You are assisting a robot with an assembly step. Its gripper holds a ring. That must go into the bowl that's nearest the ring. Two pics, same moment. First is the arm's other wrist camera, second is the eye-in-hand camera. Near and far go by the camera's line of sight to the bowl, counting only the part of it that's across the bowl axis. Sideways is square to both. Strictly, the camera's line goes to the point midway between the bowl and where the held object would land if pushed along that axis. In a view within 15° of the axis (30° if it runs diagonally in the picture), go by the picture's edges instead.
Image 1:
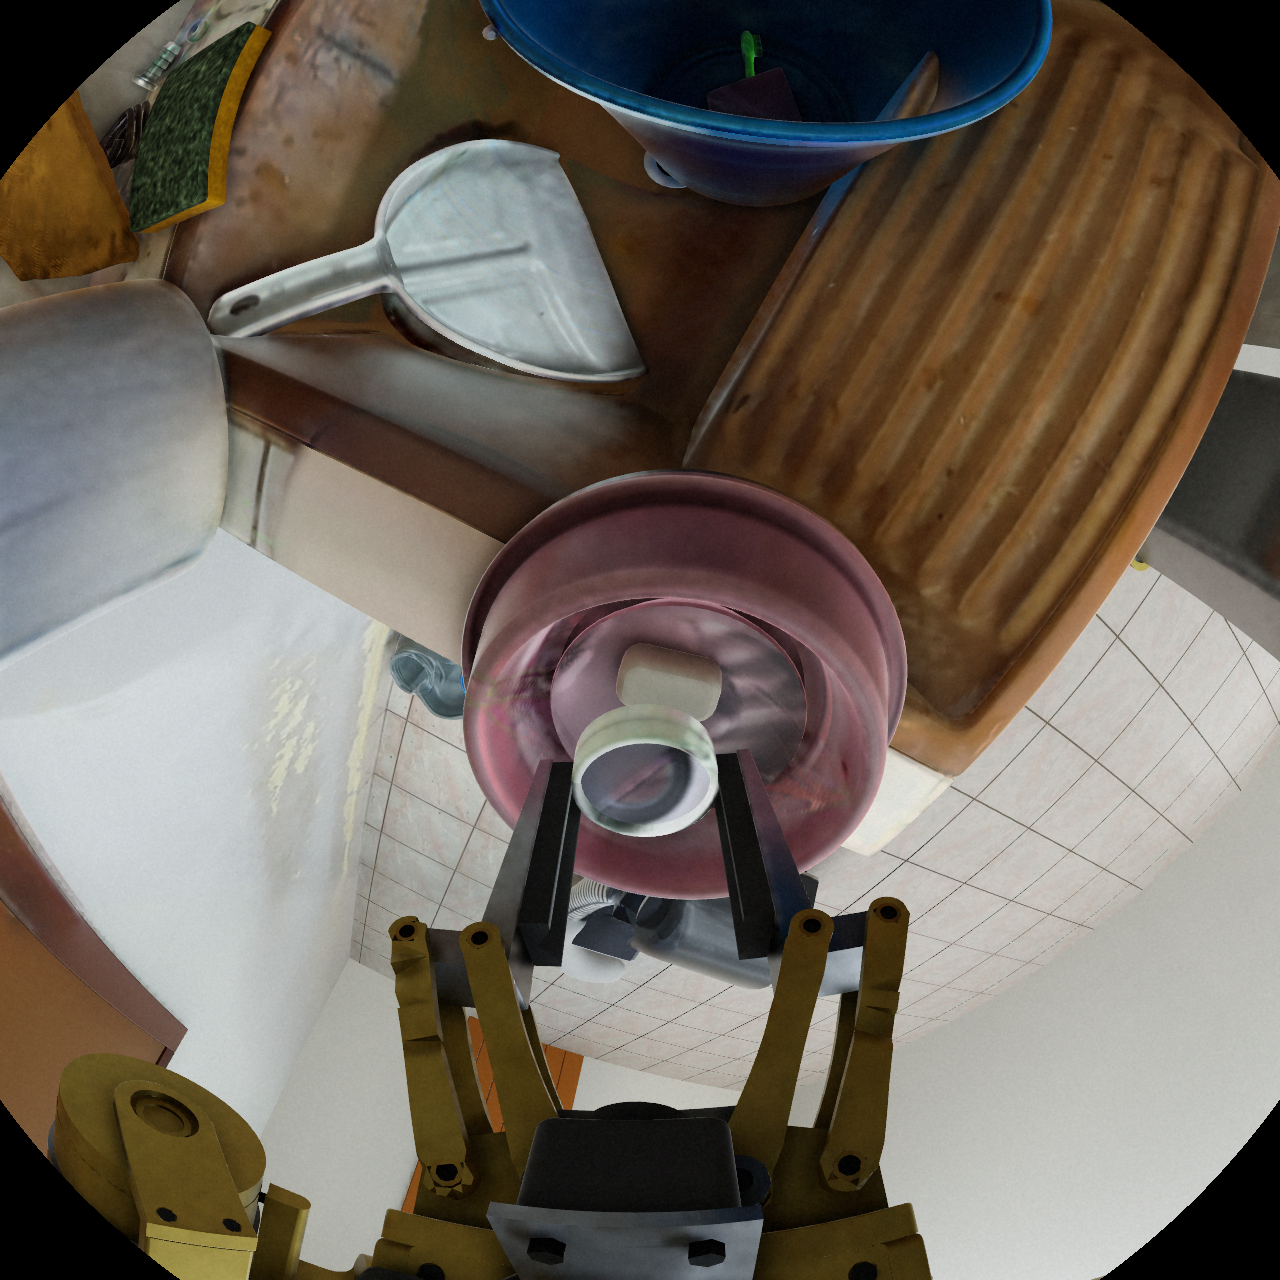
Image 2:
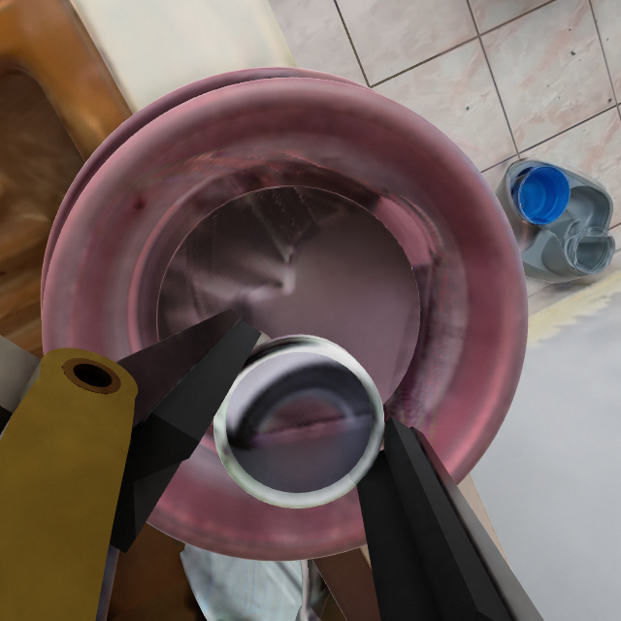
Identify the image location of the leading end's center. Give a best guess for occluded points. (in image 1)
[645, 757]
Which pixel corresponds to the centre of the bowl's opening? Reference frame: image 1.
[669, 780]
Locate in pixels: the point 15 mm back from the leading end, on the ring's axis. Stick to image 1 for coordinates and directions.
[645, 788]
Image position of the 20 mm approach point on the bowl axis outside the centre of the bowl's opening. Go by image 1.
[663, 818]
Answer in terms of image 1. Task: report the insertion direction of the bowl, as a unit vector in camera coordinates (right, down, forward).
[0.14, -0.47, 0.87]
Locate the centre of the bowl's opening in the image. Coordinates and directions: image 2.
[309, 340]
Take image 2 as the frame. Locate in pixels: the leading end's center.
[298, 408]
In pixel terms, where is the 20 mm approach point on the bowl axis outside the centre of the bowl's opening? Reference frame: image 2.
[320, 358]
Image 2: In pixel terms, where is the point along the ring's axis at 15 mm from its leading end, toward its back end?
[300, 425]
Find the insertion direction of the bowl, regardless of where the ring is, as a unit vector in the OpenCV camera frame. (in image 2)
[-0.15, -0.18, 0.97]
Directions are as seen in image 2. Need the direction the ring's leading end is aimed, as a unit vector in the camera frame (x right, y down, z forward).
[-0.07, -0.07, 1.00]
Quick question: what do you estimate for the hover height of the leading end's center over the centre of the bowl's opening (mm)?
9.8 mm
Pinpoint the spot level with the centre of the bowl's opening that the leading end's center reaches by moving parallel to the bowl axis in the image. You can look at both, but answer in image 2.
[294, 397]
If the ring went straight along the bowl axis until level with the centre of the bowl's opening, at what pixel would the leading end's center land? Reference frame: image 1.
[648, 740]
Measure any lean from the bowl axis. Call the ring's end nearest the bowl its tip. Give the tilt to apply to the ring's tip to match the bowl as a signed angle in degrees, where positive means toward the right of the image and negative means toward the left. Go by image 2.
-2°
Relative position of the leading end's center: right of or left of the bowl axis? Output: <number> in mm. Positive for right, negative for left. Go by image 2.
-11.9
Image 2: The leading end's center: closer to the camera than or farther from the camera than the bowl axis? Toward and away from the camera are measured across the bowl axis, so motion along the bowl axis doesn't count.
farther
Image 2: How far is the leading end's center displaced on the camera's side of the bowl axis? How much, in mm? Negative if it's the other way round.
-16.5
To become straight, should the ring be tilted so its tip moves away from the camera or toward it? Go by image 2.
It should be tilted so its tip moves toward the camera.
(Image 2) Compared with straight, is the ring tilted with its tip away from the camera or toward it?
It's tilted with its tip away from the camera.
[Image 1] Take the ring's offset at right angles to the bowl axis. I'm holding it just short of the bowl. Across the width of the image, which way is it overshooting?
To the left.
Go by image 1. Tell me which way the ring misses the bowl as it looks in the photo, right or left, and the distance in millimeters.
Left, 9.8 millimeters
